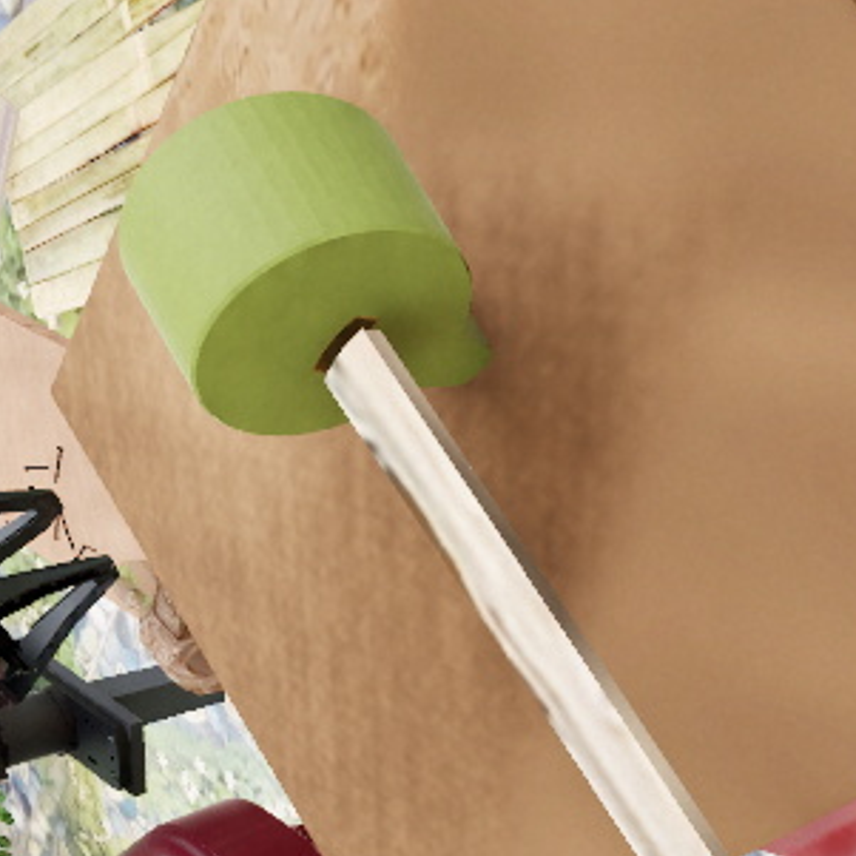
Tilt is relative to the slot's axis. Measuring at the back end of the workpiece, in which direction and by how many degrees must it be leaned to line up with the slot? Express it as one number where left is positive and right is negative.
+3°

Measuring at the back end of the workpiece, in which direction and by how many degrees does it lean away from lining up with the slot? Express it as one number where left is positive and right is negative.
-3°

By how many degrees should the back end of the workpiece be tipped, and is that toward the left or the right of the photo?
3°, toward the left.
